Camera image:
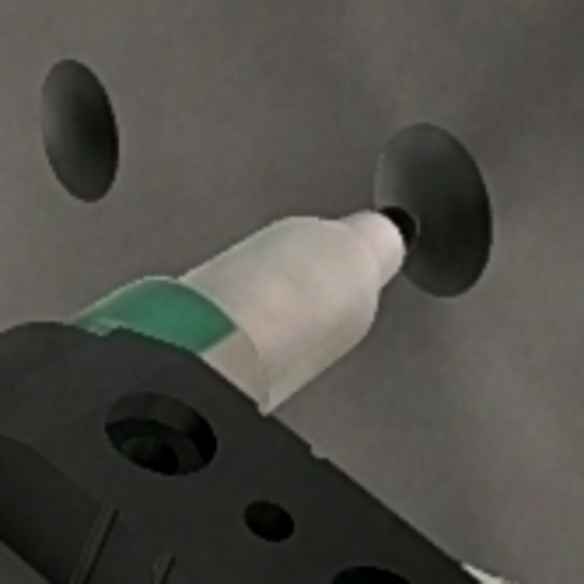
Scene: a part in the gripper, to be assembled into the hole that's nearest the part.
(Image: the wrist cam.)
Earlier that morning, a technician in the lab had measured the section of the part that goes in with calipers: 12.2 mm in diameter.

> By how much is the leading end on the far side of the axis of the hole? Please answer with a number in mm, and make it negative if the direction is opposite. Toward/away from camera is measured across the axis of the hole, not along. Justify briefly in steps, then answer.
Leading end at (412, 218), hole at (431, 210)
Gap along the axis ≈ 0.4 mm
Pushed straight in, it lands at (416, 217)
Its miss has a component of 16.6 px farther from the camera
Scale that way ≈ 7.24 px/mm
Offset = 16.6 / 7.24 = 2.3 mm
Answer: 2.3
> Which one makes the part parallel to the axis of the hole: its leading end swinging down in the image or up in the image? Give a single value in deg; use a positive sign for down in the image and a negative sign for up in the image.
11
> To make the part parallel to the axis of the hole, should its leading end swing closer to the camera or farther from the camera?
Closer
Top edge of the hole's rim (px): (409, 124)
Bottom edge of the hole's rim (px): (453, 296)
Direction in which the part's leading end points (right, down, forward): [0.44, -0.29, 0.85]
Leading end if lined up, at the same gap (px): (428, 211)
